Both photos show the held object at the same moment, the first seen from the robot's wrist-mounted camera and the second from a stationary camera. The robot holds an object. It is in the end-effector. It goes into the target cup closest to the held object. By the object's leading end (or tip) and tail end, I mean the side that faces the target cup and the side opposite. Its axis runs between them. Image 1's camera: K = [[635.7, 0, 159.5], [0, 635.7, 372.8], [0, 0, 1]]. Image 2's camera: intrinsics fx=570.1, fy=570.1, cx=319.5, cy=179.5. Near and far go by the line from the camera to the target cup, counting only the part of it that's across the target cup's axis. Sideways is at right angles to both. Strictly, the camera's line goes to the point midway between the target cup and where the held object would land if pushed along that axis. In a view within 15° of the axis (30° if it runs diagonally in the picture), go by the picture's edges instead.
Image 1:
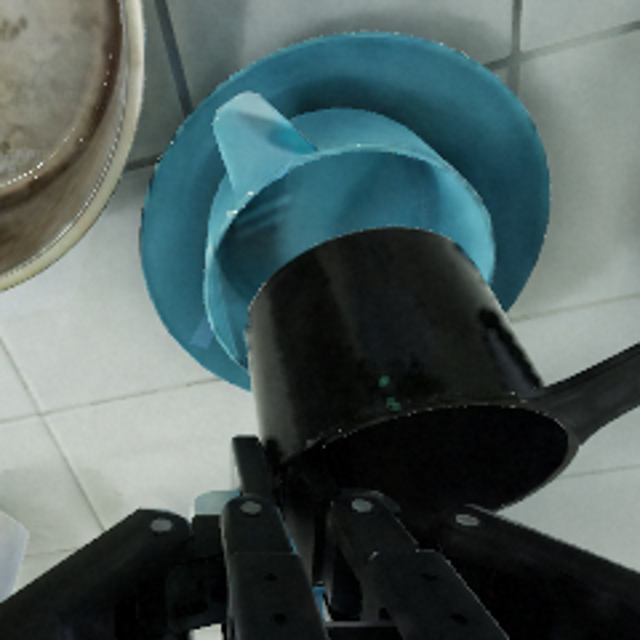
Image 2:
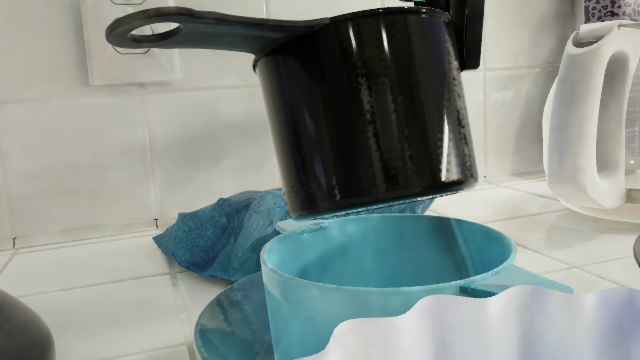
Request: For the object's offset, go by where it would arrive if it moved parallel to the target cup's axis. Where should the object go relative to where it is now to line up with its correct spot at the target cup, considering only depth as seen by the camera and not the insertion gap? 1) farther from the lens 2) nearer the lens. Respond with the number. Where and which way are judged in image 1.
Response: 1
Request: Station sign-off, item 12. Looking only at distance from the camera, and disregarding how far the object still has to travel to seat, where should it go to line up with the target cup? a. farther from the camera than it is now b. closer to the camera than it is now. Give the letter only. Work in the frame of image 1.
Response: a
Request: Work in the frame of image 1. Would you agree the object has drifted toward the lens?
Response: Yes
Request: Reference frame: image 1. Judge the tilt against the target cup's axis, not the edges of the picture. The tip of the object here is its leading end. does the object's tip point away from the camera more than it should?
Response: no
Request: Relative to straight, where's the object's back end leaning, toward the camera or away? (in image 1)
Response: It's leaning away from the camera.
